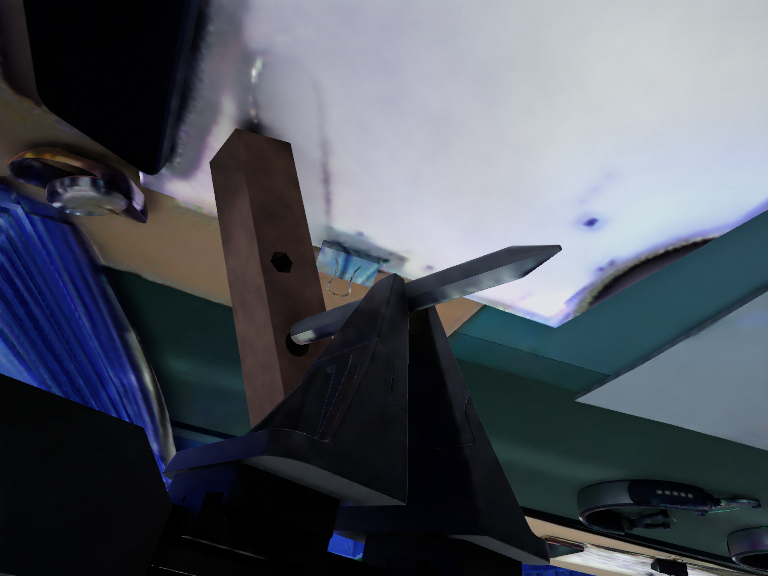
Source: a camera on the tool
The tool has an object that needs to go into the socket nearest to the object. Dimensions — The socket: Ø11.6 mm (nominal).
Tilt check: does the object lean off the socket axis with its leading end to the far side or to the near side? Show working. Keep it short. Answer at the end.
If it were straight, the object would be seen about 37° from end-on
It's seen about 31° from end-on
Its back end leans 37 - 31 = 6° to the near side, so its leading end points to the far side
So: far side
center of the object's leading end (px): x=298, y=333
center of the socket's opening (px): x=297, y=343
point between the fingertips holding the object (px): x=407, y=289
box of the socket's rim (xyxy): [285, 330, 309, 357]
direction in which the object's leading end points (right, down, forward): [-0.63, 0.24, 0.74]
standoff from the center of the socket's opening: 0.7 mm
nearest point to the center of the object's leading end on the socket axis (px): x=298, y=343
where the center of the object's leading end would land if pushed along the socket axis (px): x=298, y=334
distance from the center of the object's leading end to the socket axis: 4.1 mm
